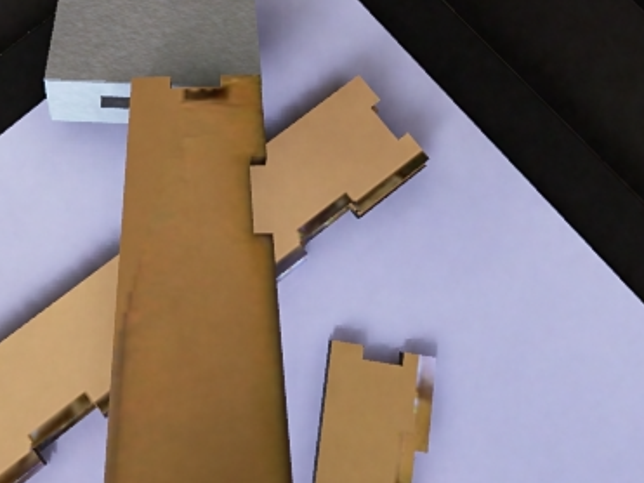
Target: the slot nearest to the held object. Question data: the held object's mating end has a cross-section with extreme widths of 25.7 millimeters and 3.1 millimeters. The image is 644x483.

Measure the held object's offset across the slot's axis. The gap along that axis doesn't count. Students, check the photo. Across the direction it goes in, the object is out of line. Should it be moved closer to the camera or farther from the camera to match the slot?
Farther
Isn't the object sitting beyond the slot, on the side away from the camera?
No
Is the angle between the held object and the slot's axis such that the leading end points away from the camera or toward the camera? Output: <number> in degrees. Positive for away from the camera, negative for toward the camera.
-2
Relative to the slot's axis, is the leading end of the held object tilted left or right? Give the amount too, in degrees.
0°
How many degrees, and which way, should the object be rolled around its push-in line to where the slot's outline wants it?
6° clockwise.
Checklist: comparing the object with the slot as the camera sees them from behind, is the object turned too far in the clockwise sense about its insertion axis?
No
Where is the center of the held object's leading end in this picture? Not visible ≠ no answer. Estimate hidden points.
(195, 80)
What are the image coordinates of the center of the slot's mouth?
(161, 104)
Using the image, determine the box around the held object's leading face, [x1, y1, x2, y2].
[131, 73, 260, 87]
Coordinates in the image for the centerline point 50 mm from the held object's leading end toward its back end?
(196, 314)
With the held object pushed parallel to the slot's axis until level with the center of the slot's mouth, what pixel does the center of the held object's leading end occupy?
(195, 71)
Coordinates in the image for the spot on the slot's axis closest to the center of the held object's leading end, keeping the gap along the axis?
(161, 113)
